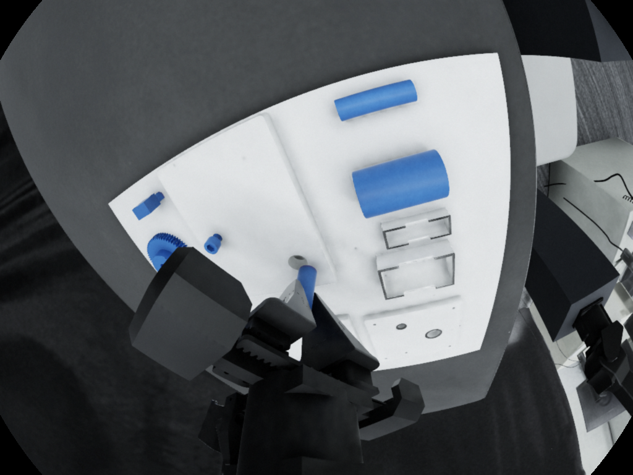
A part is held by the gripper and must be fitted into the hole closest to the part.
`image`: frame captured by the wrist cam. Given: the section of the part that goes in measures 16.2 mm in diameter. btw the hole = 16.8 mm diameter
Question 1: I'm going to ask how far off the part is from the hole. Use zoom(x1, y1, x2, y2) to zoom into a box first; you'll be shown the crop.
zoom(240, 230, 340, 330)
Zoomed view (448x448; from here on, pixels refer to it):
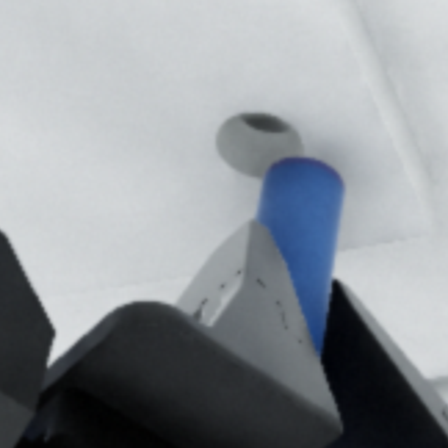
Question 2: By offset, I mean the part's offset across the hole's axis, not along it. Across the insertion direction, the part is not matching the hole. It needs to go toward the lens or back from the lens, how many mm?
Toward the lens, 6 mm.
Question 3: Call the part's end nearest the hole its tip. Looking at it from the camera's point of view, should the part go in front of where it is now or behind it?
front
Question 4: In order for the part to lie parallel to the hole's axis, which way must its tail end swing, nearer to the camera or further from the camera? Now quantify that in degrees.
1° further
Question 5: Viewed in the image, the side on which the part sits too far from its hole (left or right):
Right
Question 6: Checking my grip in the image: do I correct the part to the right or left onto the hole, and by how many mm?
Left, 10 mm
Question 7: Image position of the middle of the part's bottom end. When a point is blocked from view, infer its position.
(304, 186)
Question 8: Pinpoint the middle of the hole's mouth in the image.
(259, 146)
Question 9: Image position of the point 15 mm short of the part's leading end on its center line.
(292, 241)
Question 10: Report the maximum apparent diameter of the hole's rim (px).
89
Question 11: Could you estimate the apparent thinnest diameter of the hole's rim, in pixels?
64
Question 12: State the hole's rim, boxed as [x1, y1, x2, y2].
[215, 113, 303, 179]
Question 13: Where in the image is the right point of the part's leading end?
(345, 195)
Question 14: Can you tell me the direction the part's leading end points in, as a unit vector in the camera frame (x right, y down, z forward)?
[0.11, -0.58, 0.81]
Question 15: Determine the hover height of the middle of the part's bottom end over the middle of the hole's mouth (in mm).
2
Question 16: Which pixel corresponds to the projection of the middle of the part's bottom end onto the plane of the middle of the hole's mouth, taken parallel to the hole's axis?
(305, 179)
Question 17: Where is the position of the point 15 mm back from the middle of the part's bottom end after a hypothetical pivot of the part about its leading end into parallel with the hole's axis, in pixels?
(293, 242)
